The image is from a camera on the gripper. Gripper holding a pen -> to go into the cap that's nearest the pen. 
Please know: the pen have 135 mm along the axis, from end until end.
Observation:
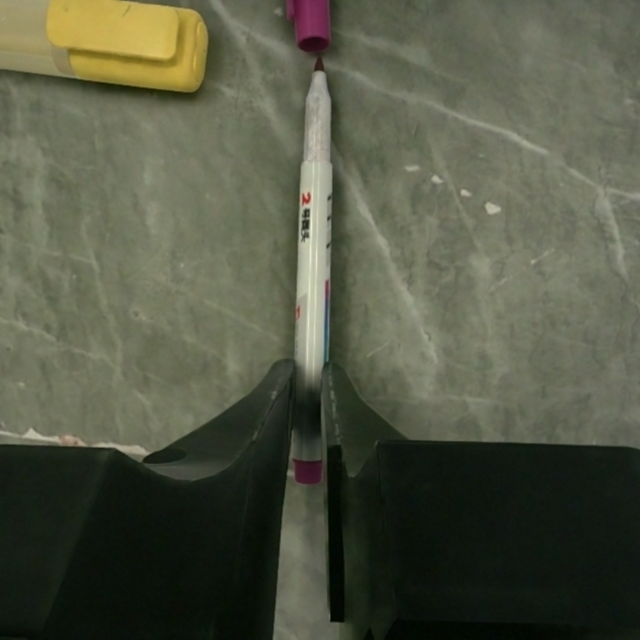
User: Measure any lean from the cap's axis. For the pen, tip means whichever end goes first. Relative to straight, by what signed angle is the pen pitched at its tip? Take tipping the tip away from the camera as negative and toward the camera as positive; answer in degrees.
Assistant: -7°
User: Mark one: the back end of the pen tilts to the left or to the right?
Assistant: left
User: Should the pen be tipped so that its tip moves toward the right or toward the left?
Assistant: Its tip should move toward the left.
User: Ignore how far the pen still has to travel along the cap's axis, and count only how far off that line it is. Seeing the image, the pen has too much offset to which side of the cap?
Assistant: The right
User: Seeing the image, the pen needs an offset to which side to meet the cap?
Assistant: The left
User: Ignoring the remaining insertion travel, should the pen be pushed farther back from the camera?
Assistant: No.
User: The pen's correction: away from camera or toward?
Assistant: Toward the camera.
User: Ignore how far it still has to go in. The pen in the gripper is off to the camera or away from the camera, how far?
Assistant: Away from the camera, 1.7 mm.
